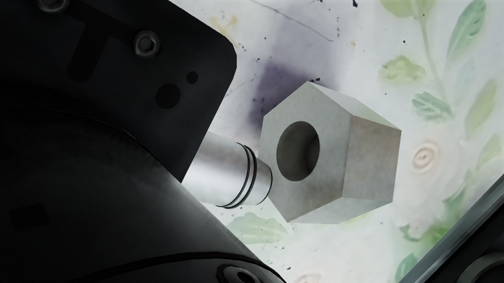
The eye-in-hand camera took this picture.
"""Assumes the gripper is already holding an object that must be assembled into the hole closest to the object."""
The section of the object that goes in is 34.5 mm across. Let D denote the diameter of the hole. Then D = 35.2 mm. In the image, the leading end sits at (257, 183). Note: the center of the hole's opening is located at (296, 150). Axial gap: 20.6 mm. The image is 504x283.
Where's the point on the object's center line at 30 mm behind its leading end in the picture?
(213, 169)

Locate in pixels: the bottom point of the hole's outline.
(292, 181)

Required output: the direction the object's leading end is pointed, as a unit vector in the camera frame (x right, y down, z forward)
[0.75, 0.31, 0.59]

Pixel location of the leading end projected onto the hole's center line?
(269, 145)

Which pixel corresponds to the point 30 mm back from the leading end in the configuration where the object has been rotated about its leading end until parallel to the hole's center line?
(211, 178)

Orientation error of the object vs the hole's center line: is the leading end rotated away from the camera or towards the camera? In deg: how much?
0°

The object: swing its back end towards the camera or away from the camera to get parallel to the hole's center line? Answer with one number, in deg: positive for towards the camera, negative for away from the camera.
0

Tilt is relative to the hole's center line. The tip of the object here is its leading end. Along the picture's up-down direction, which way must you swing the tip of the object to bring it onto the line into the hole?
Upward

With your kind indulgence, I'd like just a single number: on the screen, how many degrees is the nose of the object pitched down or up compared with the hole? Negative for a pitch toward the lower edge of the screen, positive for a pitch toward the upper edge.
-9°

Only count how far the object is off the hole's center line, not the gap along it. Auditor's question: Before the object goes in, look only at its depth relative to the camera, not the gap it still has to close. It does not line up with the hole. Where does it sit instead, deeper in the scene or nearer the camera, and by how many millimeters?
Deeper in the scene, 5.3 mm

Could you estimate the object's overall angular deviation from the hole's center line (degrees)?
9°
